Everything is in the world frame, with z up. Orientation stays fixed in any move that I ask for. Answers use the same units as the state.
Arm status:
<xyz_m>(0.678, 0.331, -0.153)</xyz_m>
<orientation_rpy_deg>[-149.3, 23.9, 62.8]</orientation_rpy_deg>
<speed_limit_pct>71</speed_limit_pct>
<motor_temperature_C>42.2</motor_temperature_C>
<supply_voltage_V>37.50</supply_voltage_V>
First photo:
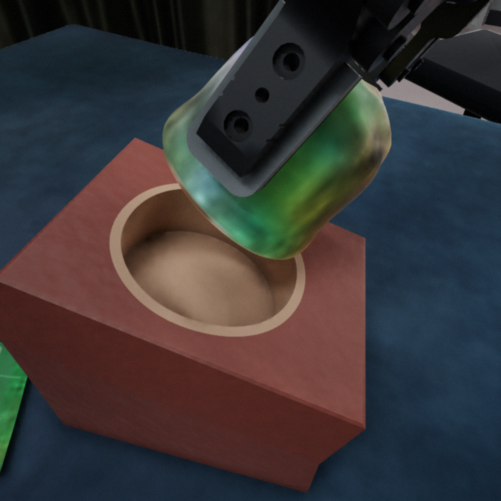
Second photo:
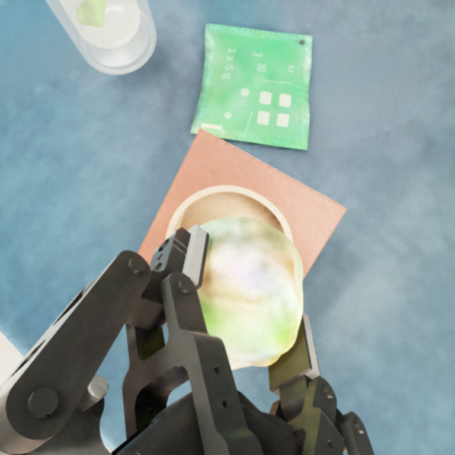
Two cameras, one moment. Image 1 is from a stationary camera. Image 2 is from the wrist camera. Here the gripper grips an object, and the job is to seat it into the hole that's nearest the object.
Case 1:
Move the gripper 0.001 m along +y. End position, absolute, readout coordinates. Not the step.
(0.678, 0.332, -0.153)
